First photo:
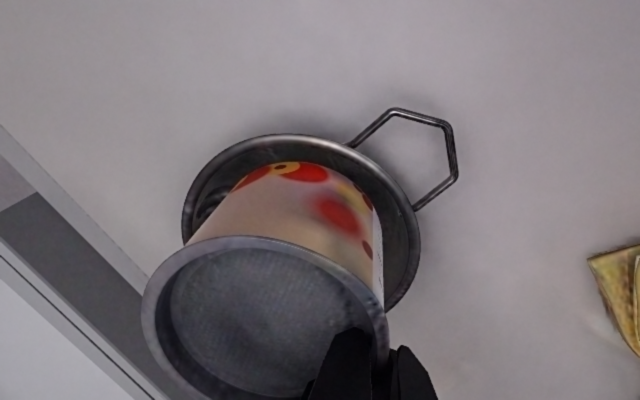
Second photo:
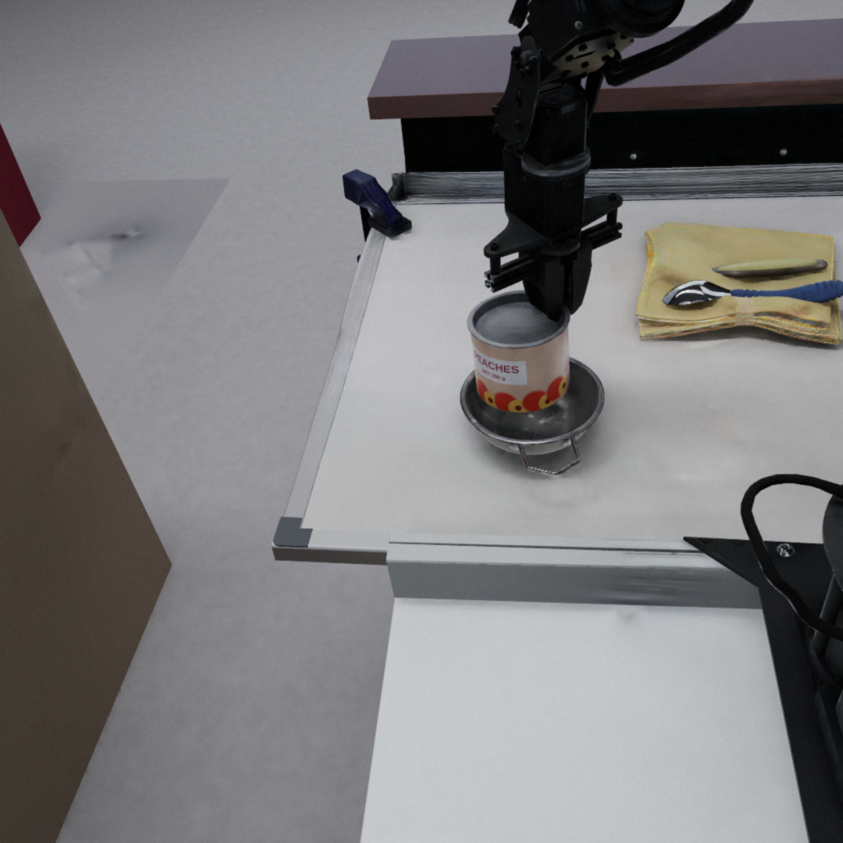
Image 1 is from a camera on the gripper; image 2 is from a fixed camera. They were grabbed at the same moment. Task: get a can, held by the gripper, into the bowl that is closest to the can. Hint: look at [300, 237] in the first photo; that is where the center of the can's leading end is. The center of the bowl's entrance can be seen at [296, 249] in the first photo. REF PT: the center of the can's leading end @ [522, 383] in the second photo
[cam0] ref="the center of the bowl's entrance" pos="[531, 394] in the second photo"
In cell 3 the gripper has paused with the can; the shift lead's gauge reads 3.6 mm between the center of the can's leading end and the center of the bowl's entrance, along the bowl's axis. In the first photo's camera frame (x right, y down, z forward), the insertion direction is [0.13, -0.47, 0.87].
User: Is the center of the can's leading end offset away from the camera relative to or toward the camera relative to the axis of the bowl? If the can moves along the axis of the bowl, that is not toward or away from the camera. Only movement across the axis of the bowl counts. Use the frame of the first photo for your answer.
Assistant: Toward
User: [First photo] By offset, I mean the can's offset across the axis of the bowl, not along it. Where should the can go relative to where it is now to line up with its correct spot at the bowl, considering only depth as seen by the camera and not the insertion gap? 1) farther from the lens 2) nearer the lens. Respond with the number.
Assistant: 1
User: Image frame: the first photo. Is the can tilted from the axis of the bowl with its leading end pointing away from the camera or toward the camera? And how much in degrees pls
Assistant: Away, 3°
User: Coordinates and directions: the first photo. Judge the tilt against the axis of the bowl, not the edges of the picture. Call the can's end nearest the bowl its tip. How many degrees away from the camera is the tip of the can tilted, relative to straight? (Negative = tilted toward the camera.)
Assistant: 3°
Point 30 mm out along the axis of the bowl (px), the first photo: [280, 300]
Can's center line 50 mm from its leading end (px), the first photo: [268, 330]
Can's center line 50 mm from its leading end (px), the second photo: [518, 324]
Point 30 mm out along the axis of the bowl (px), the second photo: [531, 360]
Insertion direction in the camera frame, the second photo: [0.09, 0.74, 0.67]
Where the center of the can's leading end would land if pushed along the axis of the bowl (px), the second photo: [522, 387]
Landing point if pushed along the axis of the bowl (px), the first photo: [301, 232]
